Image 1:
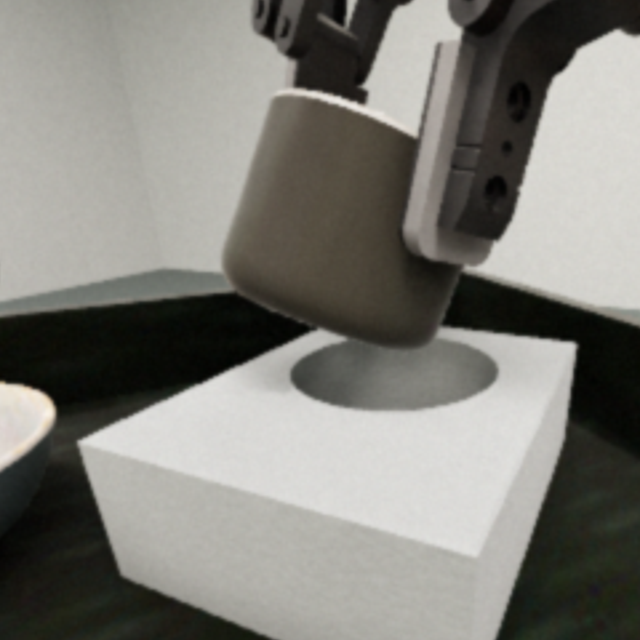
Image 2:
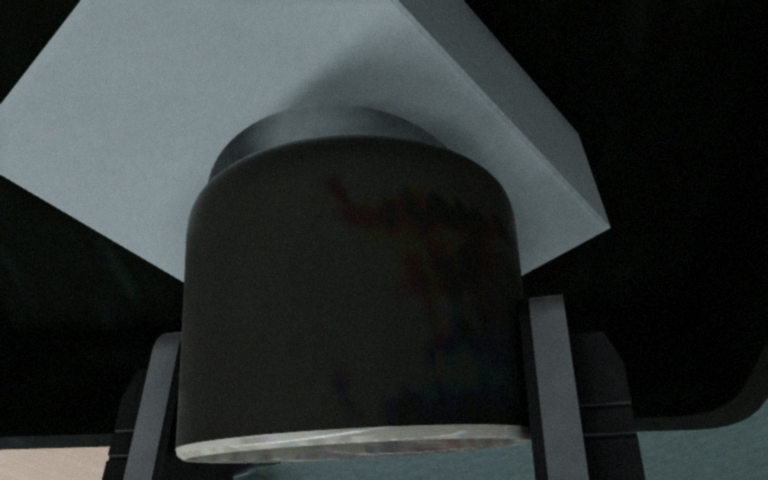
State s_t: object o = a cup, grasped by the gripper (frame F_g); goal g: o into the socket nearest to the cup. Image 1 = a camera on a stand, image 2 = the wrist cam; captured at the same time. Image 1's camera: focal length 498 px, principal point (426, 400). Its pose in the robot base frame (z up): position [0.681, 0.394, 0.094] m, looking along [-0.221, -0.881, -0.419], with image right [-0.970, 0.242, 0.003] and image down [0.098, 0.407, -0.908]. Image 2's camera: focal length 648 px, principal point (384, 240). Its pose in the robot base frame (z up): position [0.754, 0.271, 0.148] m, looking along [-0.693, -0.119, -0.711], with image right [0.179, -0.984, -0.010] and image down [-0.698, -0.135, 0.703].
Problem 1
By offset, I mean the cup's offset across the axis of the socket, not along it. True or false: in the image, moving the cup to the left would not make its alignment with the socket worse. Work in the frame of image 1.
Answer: False

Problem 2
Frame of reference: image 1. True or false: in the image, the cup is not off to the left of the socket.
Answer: False

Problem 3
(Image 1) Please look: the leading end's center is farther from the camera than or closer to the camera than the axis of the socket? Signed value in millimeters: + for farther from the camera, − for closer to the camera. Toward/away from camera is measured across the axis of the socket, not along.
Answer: -1.7

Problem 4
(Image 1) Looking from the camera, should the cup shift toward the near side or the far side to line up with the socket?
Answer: Far side

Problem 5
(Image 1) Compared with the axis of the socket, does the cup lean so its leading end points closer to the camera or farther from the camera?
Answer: closer

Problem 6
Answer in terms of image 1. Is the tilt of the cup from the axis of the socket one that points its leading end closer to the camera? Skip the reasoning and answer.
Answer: yes
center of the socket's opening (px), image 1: (395, 366)
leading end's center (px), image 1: (326, 320)
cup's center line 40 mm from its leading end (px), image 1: (377, 169)
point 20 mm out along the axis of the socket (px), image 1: (393, 295)
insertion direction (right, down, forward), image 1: [0.00, 0.91, 0.42]
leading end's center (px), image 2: (352, 199)
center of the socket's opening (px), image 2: (341, 217)
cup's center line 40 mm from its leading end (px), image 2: (361, 424)
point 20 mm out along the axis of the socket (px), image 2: (335, 286)
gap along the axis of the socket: 14.3 mm
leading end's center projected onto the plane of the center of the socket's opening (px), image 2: (355, 151)
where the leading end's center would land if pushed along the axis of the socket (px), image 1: (330, 371)
